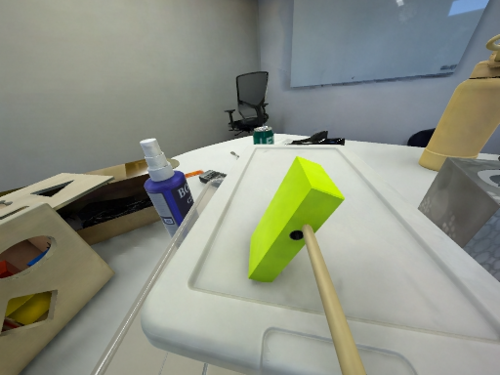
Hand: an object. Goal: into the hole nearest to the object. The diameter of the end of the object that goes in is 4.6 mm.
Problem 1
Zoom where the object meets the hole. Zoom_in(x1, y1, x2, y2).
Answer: zoom_in(240, 170, 350, 280)
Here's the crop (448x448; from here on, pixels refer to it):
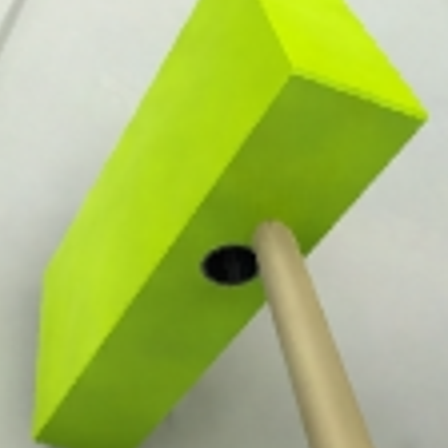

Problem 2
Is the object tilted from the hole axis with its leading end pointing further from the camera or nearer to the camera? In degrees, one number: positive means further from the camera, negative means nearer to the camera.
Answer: 3

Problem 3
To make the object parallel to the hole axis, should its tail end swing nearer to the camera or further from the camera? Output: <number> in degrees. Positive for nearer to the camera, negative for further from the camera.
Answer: -3

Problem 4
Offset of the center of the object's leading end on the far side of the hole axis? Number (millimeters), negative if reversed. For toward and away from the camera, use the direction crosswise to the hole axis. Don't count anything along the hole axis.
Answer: -6

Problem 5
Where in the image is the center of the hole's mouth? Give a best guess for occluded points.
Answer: [232, 265]

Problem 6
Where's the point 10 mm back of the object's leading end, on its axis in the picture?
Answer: [294, 304]

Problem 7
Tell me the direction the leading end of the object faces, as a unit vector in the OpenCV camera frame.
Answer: [0.07, -0.50, 0.86]

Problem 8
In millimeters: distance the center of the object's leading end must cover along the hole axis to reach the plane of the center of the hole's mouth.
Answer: 2 mm

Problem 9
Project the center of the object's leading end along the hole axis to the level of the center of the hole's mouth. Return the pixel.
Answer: [266, 220]
